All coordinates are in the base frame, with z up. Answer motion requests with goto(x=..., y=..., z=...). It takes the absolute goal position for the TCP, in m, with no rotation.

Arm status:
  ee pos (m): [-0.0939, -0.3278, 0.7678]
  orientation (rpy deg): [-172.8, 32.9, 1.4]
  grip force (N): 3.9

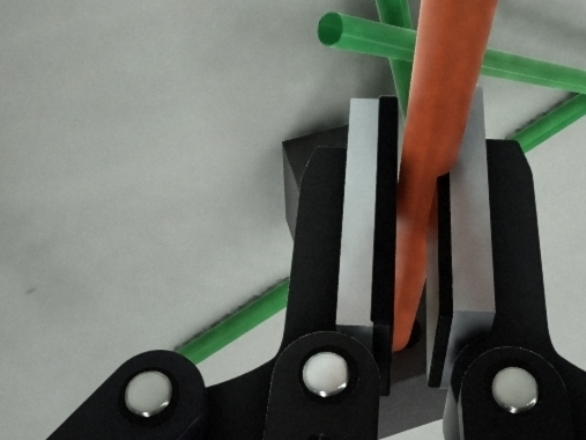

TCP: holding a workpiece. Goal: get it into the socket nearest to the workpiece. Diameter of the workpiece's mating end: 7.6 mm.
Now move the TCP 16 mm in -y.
goto(x=-0.0939, y=-0.3438, z=0.7678)
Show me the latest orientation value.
[-172.8, 32.9, 1.4]
